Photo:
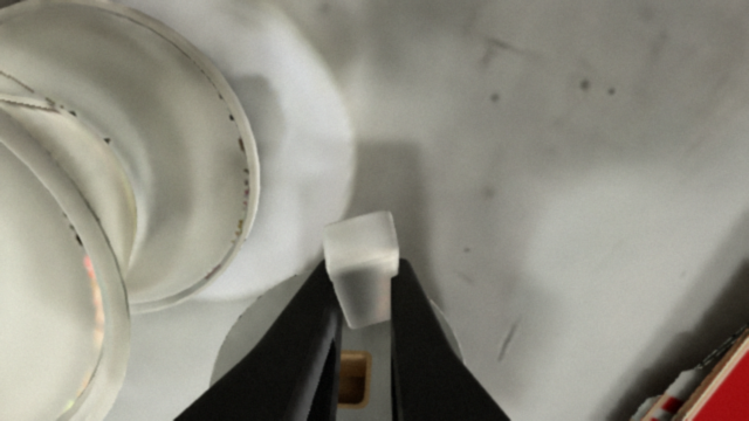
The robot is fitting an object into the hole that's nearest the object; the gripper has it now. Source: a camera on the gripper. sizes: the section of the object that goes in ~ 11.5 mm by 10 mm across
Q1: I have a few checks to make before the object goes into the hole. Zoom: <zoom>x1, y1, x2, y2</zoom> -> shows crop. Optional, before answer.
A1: <zoom>240, 161, 500, 421</zoom>
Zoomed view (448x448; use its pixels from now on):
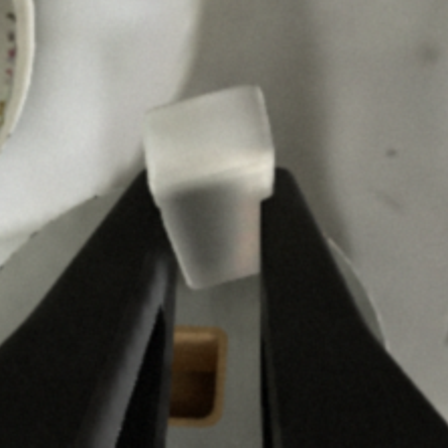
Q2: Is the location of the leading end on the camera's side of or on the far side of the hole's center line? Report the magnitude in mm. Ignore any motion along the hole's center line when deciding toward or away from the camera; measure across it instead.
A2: 6.1 mm to the far side
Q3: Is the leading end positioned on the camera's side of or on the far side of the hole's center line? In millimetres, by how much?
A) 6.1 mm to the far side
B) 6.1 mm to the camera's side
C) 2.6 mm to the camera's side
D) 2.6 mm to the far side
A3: A
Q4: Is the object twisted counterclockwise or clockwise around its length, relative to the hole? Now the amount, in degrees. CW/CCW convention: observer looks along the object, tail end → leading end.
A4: 13 degrees counterclockwise
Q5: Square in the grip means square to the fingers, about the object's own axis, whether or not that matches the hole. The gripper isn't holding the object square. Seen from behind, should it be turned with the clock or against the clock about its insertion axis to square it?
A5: It should be turned with the clock.
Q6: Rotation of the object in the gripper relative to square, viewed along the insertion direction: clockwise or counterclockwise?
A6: Counterclockwise
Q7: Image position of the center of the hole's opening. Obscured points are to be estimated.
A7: (168, 374)
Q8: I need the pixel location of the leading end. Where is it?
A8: (220, 250)
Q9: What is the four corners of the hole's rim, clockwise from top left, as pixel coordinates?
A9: (124, 330), (219, 333), (214, 420), (114, 416)
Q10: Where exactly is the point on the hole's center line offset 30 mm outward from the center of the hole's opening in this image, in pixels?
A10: (137, 285)
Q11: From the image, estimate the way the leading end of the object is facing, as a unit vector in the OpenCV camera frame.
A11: [0.06, 0.57, 0.82]
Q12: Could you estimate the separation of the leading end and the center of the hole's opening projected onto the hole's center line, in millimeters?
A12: 20.3
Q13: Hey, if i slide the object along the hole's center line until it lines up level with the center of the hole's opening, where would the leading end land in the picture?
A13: (229, 313)
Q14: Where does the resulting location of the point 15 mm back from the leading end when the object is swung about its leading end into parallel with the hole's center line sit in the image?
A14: (211, 190)
